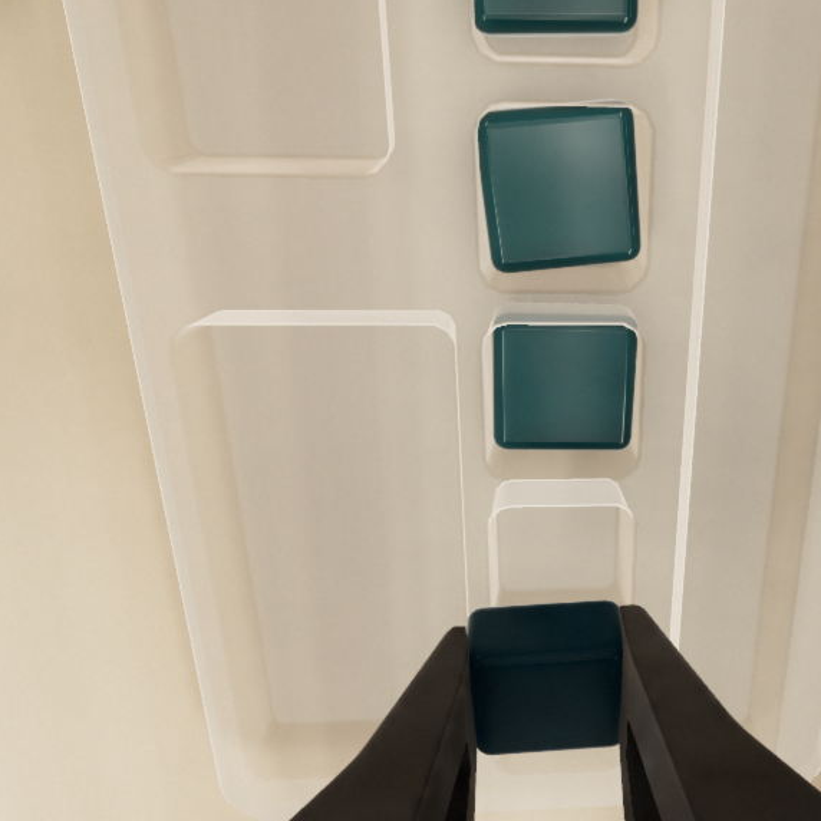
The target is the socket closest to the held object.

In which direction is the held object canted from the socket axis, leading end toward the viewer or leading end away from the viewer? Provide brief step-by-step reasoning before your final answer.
If it were straight, the held object would be seen about 36° from end-on
It's seen about 48° from end-on
Its back end leans 48 - 36 = 12° away from the viewer, so its leading end points toward the viewer
Final answer: toward
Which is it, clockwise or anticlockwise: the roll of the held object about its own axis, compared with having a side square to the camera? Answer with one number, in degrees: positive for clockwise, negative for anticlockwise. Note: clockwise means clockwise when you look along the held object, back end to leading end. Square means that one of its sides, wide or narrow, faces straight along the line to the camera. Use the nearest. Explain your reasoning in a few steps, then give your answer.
Across its leading end, its midline runs from (473, 654) to (619, 645)
Square to the camera, that would run from (473, 654) to (619, 646)
So it's rolled about 0°
Final answer: 0
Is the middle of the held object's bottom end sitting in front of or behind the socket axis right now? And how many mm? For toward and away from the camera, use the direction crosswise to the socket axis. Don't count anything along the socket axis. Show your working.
Leading end at (546, 650), socket at (561, 574)
Gap along the axis ≈ 15.0 mm
Pushed straight in, it lands at (543, 591)
Its miss has a component of 14.6 px away from the viewer
Scale that way ≈ 5.58 px/mm
Offset = 14.6 / 5.58 = 2.6 mm
Final answer: behind, 2.6 mm
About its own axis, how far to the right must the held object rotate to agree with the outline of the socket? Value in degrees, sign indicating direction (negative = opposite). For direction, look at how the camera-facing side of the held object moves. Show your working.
Across its leading end, its midline runs from (473, 654) to (619, 645)
Matched to the socket, that would run from (472, 652) to (619, 648)
So it's rolled about 3° to the left
Final answer: +3
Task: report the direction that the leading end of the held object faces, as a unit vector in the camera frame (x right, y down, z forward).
[-0.08, -0.57, 0.82]
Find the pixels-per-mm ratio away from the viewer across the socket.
5.6
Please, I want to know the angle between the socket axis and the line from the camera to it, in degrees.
32°
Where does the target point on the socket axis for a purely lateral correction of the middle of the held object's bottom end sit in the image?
(567, 632)
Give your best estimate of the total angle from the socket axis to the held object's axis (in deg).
11°
